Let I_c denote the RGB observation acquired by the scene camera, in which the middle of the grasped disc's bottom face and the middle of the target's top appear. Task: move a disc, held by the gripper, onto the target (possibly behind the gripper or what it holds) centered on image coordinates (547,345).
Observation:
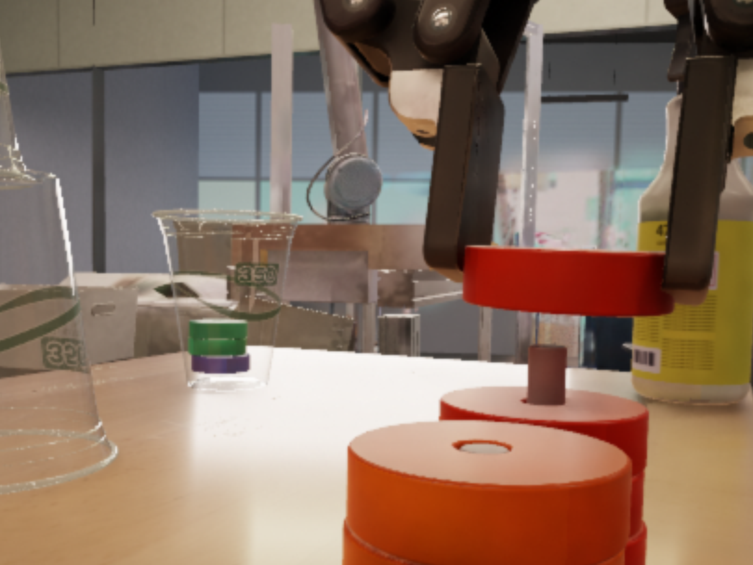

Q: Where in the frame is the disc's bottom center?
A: (564, 305)
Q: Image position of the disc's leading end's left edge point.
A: (462, 300)
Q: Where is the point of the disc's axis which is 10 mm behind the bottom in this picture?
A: (567, 250)
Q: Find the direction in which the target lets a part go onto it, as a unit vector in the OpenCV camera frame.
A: [-0.02, 1.00, 0.07]
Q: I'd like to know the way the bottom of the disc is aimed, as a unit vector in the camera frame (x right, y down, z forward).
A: [-0.04, 0.99, 0.12]
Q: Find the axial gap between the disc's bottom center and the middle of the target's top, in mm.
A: 7
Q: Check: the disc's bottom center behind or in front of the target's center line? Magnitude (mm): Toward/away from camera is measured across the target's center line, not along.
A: Can't tell exactly from this view: somewhere between 7 mm in front and 8 mm behind. A closer look or another angle would help.
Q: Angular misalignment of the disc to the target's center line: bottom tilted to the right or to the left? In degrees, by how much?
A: 2° left
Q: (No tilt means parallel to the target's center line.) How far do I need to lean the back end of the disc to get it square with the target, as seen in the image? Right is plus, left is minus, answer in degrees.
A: -2°
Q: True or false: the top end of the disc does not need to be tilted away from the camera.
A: False
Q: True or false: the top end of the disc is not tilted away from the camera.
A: True
